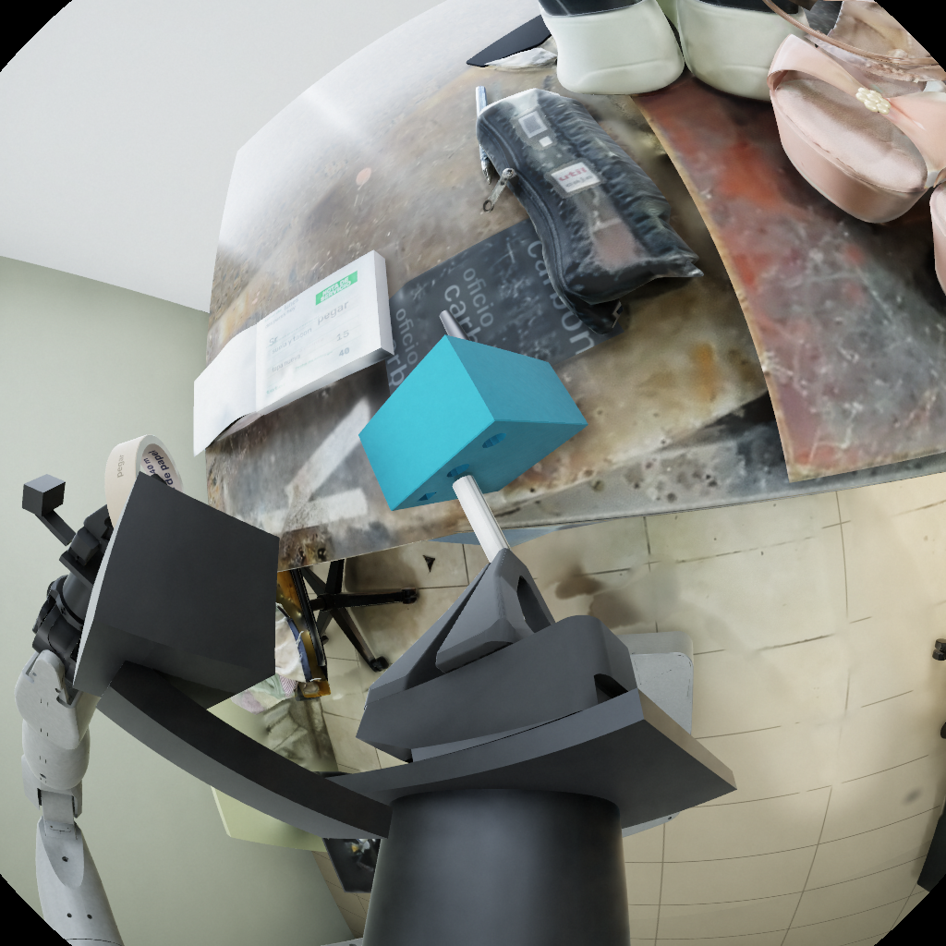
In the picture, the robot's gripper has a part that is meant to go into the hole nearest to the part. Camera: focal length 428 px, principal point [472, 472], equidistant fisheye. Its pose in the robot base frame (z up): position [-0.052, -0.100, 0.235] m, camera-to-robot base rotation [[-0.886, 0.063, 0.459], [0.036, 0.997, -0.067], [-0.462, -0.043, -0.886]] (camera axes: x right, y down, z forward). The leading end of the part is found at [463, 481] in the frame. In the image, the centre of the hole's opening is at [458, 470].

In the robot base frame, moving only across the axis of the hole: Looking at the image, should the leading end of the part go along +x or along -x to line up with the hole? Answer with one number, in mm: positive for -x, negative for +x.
+1
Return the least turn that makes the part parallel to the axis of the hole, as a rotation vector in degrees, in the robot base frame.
[-5, -3, -2]
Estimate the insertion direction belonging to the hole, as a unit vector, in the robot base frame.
[0.46, -0.89, 0.00]
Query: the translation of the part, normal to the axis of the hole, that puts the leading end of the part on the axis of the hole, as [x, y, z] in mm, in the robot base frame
[-0.9, -0.5, 1.6]
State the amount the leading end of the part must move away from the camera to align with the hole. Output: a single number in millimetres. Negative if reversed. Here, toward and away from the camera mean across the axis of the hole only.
-2
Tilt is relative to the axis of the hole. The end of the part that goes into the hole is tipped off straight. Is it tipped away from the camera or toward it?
away
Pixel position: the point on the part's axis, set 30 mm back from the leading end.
[493, 542]
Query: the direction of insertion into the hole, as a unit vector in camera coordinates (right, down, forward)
[-0.44, -0.85, 0.27]
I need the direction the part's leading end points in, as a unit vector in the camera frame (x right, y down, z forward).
[-0.43, -0.82, 0.38]
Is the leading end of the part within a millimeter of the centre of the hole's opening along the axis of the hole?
no
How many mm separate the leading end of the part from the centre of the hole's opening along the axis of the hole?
5 mm
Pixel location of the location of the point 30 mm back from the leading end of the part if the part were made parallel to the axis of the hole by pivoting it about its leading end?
[494, 543]
